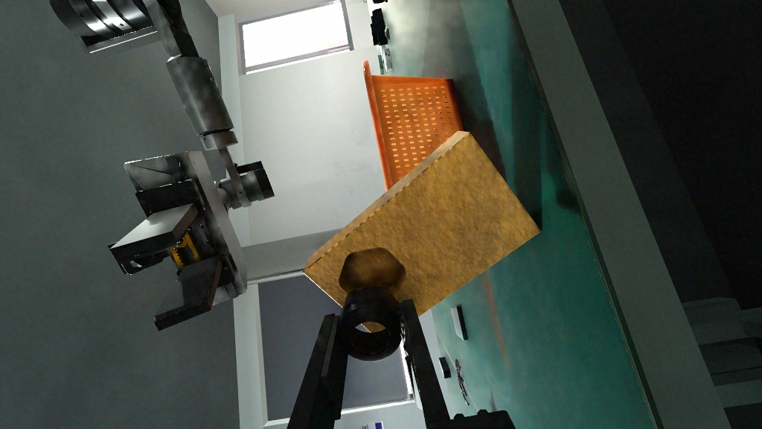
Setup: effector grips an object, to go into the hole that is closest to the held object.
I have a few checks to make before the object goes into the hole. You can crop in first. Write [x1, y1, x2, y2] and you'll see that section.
[290, 210, 440, 360]
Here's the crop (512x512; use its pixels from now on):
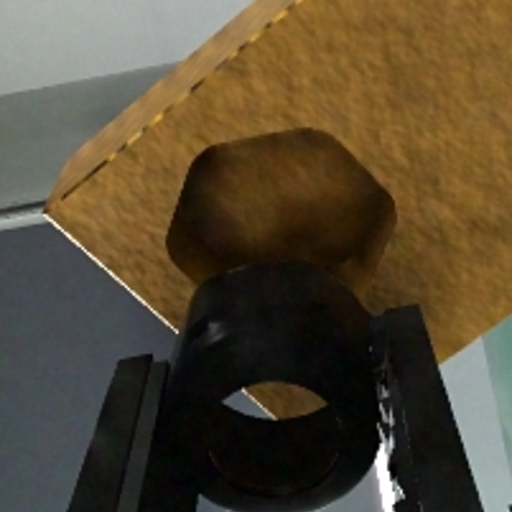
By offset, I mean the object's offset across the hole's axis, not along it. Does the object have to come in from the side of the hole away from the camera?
Yes
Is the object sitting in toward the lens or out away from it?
out
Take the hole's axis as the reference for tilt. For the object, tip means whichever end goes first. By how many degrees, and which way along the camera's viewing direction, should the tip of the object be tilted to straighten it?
4° toward the camera
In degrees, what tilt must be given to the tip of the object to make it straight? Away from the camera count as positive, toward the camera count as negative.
-4°
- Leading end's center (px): (276, 345)
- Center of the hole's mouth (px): (281, 230)
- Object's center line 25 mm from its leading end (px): (274, 437)
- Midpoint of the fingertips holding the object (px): (283, 400)
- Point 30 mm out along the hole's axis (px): (278, 330)
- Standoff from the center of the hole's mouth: 9 mm
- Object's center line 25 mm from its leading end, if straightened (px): (274, 445)
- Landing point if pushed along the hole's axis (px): (277, 315)
